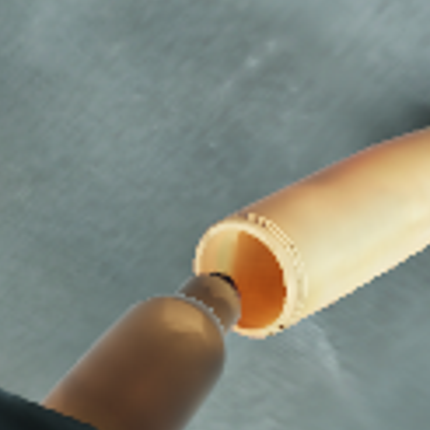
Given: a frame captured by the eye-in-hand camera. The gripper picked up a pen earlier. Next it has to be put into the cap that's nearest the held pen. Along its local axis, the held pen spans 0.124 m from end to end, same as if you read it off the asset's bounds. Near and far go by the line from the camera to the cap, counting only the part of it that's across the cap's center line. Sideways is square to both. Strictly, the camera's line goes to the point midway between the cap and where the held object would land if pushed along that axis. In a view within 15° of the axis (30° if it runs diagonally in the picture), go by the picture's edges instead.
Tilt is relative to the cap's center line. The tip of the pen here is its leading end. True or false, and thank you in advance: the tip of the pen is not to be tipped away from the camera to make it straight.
True
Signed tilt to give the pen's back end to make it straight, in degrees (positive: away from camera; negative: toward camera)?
+8°
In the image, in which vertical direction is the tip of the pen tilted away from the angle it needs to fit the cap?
Up
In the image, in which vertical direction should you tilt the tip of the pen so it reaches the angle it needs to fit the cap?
Down
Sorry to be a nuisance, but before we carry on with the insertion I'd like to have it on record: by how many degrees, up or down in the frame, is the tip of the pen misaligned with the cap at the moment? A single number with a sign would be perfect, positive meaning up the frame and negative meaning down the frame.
+13°
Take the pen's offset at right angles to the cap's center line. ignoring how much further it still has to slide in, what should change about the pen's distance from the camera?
make it farther
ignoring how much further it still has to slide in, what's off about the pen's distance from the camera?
it's too close
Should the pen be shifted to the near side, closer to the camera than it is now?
No
